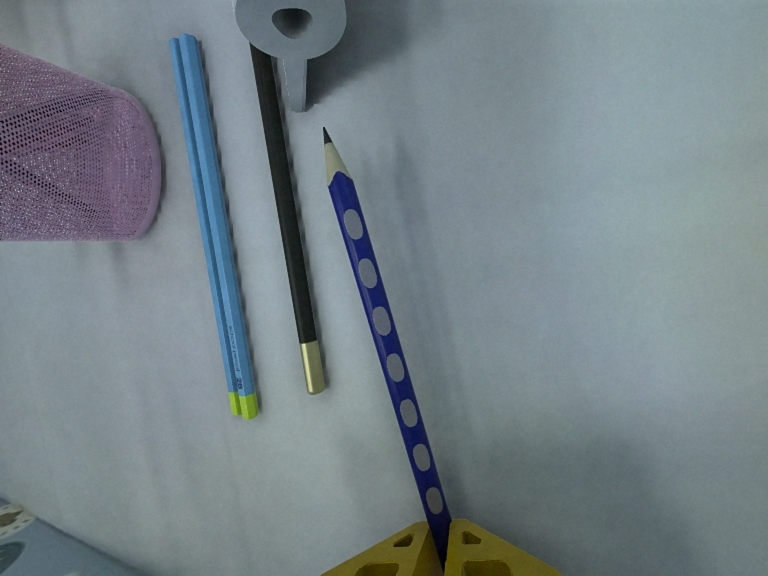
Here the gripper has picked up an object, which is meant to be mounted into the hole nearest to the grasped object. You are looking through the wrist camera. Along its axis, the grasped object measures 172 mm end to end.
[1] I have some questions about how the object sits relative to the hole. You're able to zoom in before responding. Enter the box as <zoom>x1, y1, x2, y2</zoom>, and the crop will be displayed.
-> <zoom>180, 0, 460, 280</zoom>
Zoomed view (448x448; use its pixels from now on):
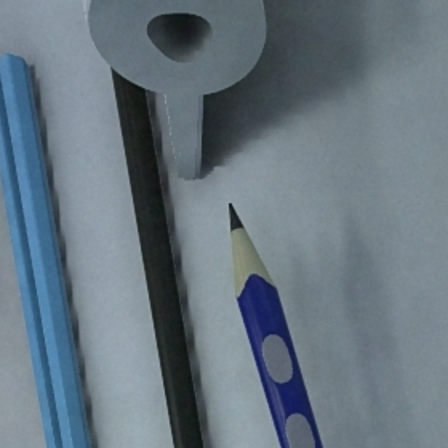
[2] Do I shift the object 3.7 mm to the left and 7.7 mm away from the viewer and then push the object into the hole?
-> Not yet. That move goes the wrong way. Swing the object's tail end 7.9° to the left, pivoting on its leading end. Move the object 3.7 mm to the left and 7.7 mm toward the viewer. Then push it straight in.
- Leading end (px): (230, 203)
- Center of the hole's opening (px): (181, 37)
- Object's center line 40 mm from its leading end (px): (296, 428)
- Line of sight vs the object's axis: 65.4°
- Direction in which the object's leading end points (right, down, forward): [-0.28, -0.96, -0.08]
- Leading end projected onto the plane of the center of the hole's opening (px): (210, 73)
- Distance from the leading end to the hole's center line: 8.6 mm
